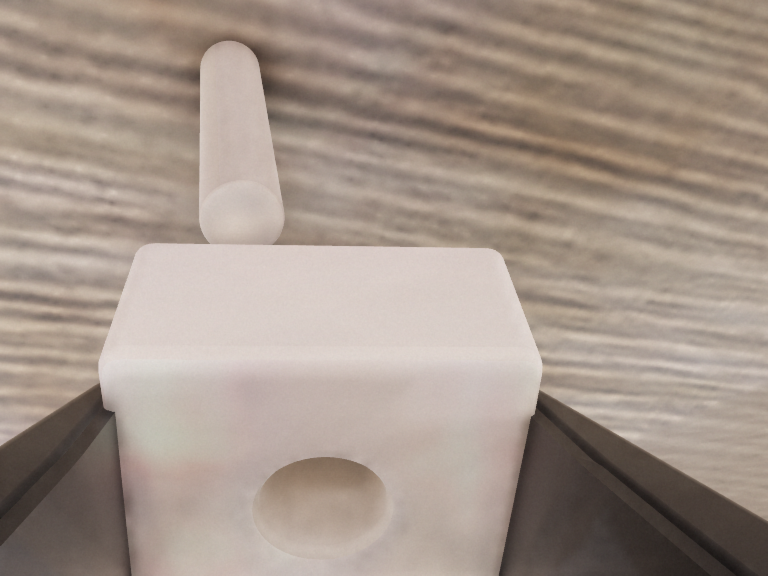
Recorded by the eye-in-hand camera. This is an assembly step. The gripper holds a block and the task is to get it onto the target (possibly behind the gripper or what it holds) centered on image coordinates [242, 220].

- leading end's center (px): [319, 386]
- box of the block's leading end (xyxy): [133, 241, 506, 505]
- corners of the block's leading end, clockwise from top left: [133, 241], [506, 246], [469, 501], [160, 505]
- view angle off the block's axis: 37.4°
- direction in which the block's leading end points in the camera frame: [-0.07, -0.52, 0.85]
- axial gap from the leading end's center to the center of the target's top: 19 mm
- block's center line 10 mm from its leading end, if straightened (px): [333, 463]
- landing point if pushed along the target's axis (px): [300, 275]

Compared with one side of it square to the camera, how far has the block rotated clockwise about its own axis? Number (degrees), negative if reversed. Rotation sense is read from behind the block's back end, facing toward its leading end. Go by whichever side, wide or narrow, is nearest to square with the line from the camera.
1.7

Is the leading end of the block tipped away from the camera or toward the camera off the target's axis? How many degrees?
0.9° away

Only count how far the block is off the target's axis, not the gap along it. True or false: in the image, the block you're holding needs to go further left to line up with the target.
True

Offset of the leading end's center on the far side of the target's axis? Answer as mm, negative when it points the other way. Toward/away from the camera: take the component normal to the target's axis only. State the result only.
7

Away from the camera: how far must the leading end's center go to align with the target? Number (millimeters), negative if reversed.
-7

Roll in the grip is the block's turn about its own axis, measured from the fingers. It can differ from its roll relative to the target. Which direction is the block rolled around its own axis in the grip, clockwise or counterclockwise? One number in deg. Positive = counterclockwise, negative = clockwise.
1.4

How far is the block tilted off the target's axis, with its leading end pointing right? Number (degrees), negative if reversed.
5.5

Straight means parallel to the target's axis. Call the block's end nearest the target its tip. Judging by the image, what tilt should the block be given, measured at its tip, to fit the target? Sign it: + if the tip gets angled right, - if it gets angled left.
-5.5°
